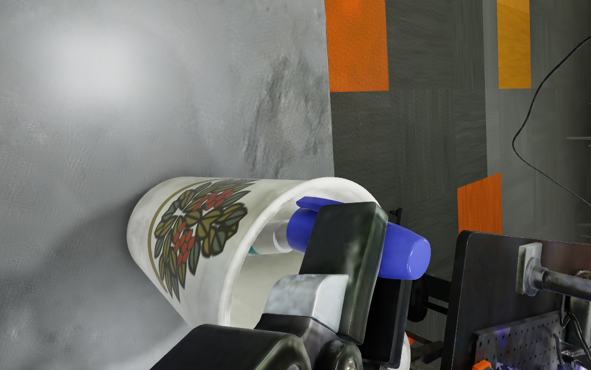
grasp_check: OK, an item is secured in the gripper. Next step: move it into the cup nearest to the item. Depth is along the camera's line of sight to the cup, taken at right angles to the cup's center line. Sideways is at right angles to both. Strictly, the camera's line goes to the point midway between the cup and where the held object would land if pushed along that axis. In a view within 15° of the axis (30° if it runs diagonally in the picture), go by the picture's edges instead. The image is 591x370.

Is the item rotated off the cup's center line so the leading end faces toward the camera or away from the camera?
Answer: toward
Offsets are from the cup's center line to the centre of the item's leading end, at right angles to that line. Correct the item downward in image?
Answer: Yes
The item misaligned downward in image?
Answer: No
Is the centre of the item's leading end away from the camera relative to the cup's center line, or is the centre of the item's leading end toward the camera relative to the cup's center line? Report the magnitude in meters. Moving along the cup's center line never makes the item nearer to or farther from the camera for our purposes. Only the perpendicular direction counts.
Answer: toward, 0.025 m
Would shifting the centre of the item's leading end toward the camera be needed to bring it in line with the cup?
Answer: no
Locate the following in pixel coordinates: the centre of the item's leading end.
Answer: (304, 227)
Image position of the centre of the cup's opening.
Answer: (325, 289)
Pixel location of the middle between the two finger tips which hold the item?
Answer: (371, 228)
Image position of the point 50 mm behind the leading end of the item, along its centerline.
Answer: (420, 259)
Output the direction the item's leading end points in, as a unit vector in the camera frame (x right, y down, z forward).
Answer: [-0.76, -0.02, 0.65]
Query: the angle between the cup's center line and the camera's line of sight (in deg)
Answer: 46 degrees
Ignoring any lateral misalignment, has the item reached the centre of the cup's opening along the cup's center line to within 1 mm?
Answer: no
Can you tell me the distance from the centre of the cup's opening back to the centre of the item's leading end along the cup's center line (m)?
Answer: 0.004 m
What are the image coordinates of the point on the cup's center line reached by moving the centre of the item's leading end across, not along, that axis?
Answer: (331, 292)
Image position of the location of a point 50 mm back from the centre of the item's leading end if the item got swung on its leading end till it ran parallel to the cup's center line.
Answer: (413, 259)
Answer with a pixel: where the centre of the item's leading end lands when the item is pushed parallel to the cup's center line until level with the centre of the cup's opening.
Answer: (298, 226)
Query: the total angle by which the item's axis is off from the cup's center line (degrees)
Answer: 4 degrees
